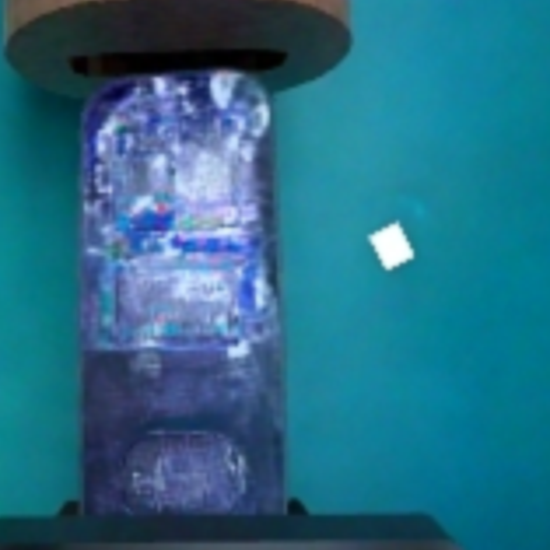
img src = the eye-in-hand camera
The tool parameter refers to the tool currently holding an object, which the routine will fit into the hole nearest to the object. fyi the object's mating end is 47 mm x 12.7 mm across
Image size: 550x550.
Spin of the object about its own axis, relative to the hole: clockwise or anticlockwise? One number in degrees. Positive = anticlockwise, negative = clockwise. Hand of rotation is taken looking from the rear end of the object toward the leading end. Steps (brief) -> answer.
Across its leading end, its midline runs from [107, 83] to [247, 72]
Matched to the hole, that would run from [106, 79] to [247, 76]
So it's rolled about 8° anticlockwise
Answer: 8

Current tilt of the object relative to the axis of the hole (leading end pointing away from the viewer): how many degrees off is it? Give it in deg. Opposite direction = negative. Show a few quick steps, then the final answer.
If it were straight, the object would be seen about 73° from end-on
It's seen about 68° from end-on
Its rear end leans 73 - 68 = 5° toward the viewer, so its leading end points away from the viewer
Answer: 5

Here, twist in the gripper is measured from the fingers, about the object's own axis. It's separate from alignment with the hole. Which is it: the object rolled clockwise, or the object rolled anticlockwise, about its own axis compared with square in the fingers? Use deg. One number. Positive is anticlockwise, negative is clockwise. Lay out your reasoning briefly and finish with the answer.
Across its leading end, its midline runs from [107, 83] to [247, 72]
Square in the fingers, that would run from [106, 79] to [247, 76]
So it's rolled about 9° anticlockwise
Answer: 9

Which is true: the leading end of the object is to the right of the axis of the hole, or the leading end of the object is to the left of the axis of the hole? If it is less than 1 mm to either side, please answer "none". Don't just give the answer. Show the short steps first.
Leading end at [176, 77], hole at [177, 63]
Gap along the axis ≈ 2.8 mm
Pushed straight in, it lands at [176, 66]
Its miss has a component of 1.3 px to the left
Scale that way ≈ 4.1 px/mm
Offset = 1.3 / 4.1 = 0.3 mm
Answer: none

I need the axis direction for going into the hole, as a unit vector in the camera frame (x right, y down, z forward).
[-0.02, -1.00, 0.04]

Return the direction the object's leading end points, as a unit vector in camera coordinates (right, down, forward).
[-0.01, -0.99, 0.14]

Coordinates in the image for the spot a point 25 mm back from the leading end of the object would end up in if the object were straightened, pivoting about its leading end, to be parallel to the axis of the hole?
[179, 178]
